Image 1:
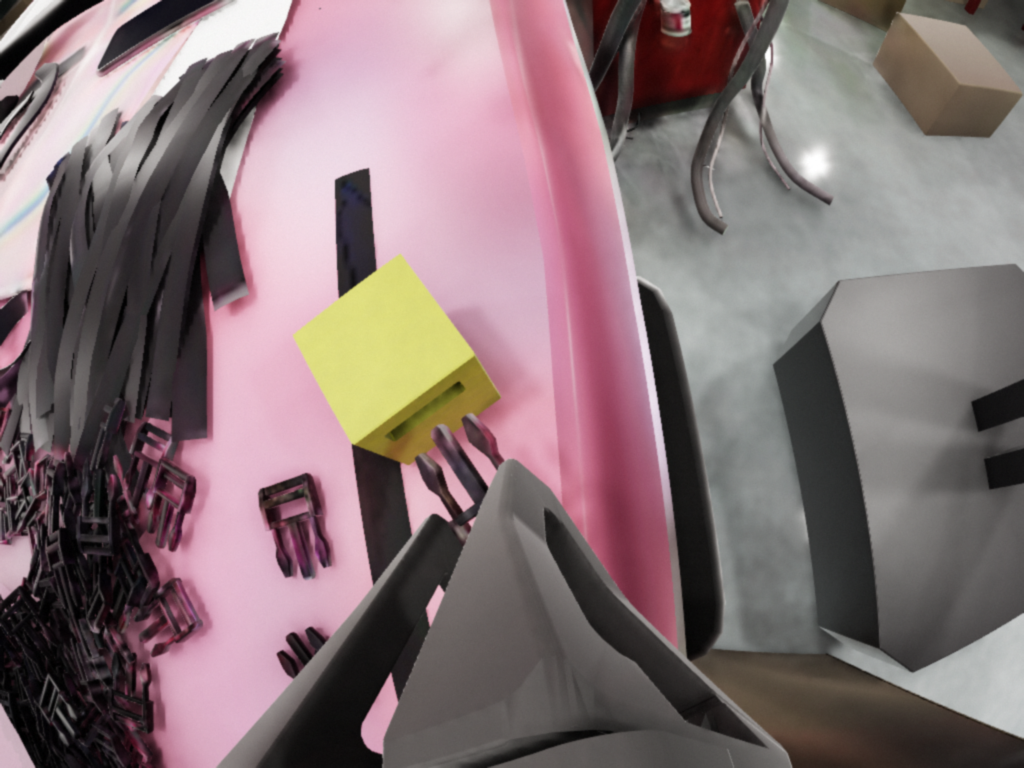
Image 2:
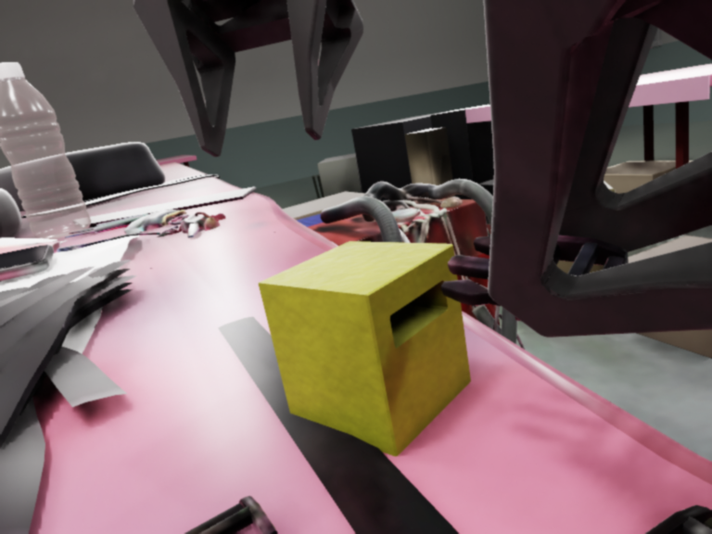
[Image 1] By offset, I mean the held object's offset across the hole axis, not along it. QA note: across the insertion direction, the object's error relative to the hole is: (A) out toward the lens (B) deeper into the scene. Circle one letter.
A
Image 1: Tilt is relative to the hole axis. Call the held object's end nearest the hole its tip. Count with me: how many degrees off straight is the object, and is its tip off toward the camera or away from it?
4 degrees, toward the camera.
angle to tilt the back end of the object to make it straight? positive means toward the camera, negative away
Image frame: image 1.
+4°
